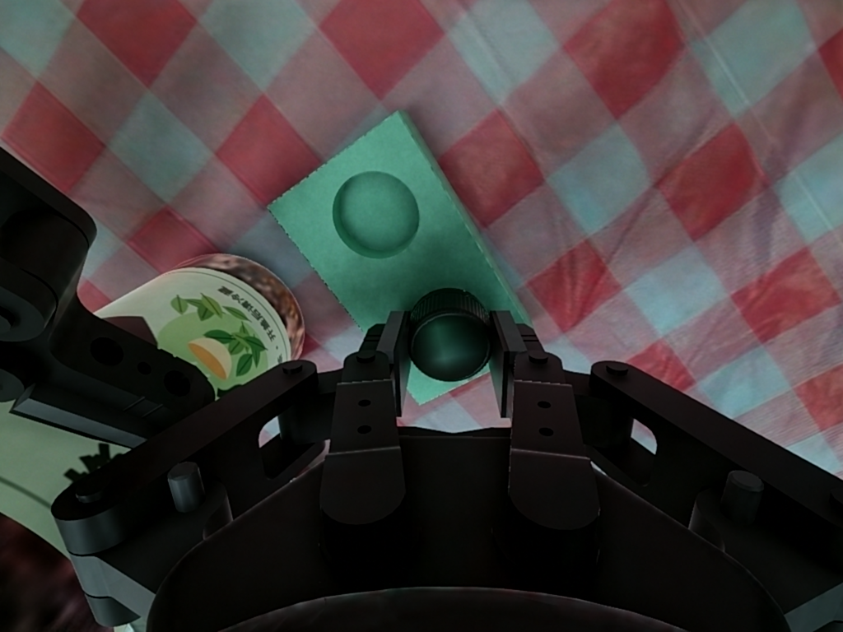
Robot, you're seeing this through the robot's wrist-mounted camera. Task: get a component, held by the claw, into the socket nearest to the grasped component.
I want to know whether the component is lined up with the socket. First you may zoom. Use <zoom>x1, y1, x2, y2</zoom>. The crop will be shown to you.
<zoom>390, 260, 540, 410</zoom>
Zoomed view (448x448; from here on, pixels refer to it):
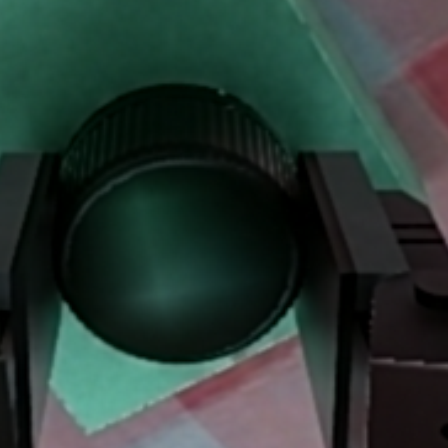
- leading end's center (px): (178, 194)
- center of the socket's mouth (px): (176, 193)

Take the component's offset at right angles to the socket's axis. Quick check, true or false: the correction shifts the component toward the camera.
False

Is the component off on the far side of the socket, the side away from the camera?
No
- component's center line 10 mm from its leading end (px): (178, 233)
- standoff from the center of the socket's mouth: 3.6 mm
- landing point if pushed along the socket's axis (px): (178, 181)
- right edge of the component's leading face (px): (297, 196)
